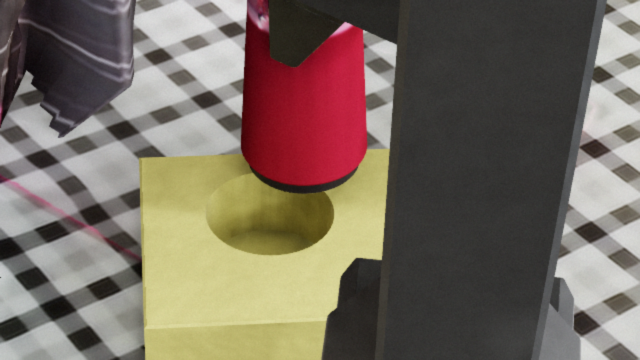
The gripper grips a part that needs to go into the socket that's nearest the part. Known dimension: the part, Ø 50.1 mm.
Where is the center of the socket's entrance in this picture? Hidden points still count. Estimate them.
x=269, y=212
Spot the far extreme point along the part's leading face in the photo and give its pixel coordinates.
x=304, y=125
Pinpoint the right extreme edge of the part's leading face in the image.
x=359, y=159
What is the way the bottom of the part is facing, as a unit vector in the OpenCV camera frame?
[-0.01, 0.77, 0.64]
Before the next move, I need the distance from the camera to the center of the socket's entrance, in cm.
67.7 cm
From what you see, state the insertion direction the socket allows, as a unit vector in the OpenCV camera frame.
[-0.03, 0.77, 0.63]
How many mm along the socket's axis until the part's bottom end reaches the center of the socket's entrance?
11.2 mm
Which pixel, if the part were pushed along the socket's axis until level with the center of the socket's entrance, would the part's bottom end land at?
x=303, y=181
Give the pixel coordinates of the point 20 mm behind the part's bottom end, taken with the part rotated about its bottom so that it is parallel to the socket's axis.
x=305, y=119
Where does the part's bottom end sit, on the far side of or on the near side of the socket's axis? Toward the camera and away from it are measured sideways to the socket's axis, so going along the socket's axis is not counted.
far side
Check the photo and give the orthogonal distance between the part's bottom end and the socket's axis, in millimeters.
23.8
